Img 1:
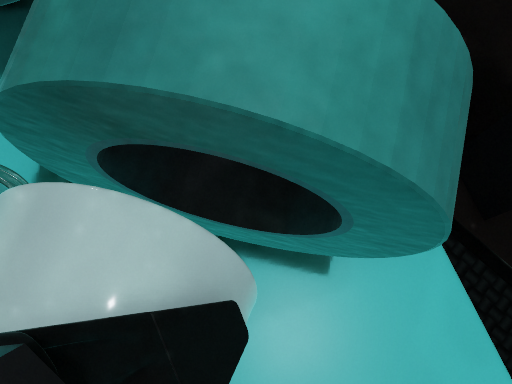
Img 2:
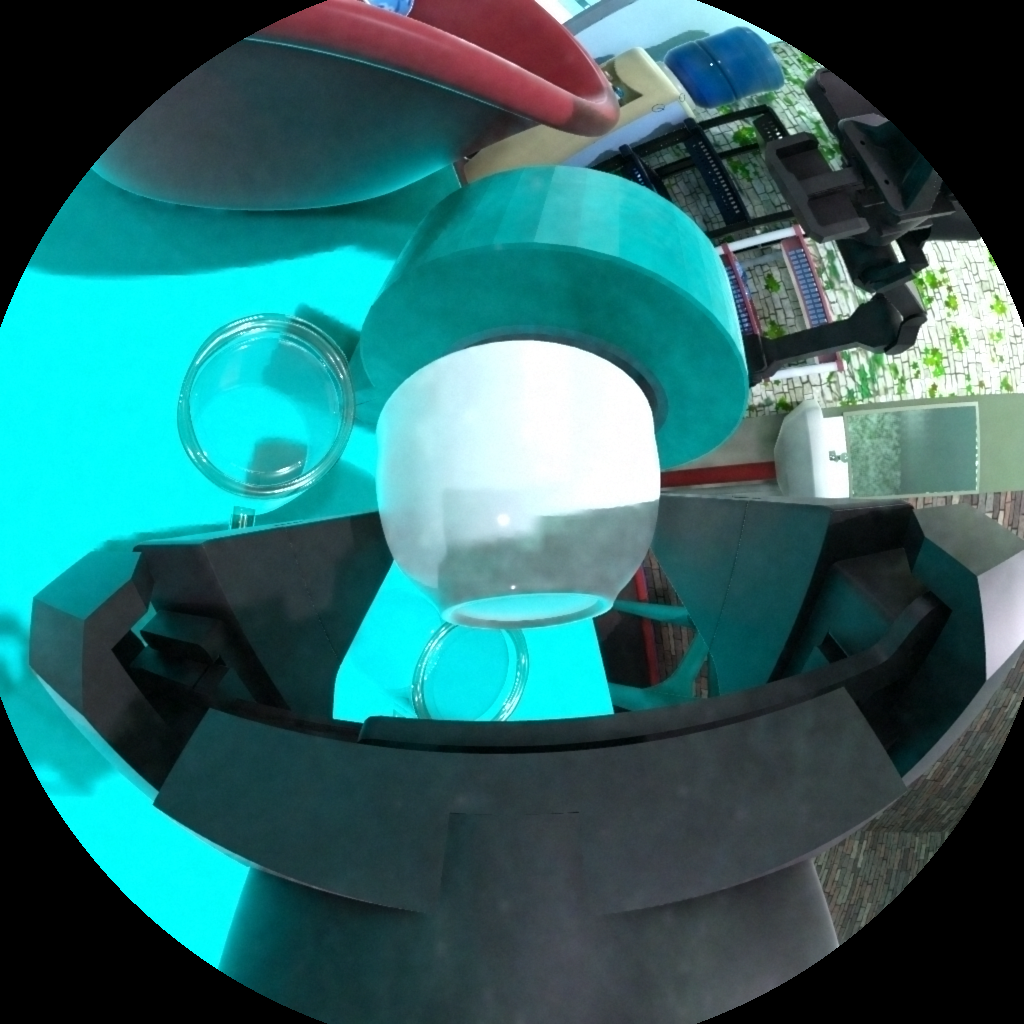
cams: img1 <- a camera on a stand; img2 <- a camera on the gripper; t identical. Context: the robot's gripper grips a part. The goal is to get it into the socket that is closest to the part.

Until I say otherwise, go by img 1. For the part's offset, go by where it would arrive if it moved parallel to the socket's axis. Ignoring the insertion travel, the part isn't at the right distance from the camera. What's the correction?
Move it farther from the camera.

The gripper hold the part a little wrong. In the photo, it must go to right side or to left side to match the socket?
Right side

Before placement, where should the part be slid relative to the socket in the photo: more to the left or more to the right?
It should be slid more to the right.

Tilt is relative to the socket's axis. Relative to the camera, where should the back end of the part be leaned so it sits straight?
Away from the camera

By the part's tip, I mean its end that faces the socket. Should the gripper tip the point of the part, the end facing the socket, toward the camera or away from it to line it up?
Toward the camera
